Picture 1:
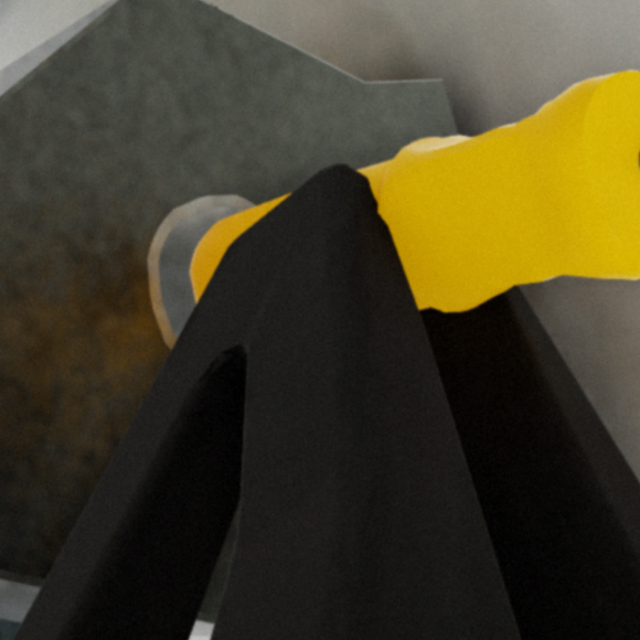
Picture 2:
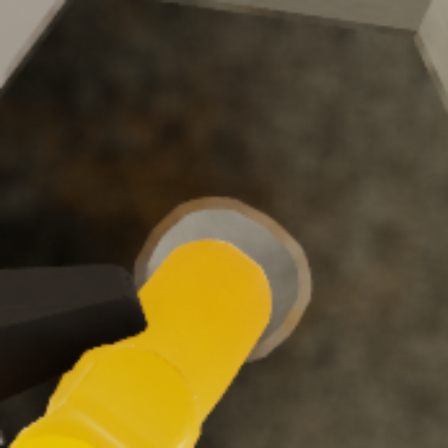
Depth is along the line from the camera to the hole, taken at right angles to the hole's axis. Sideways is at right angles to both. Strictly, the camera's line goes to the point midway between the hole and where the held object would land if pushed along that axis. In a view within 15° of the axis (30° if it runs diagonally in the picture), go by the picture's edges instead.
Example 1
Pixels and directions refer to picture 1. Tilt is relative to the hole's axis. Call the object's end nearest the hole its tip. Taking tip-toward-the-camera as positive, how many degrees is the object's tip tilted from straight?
-4 degrees
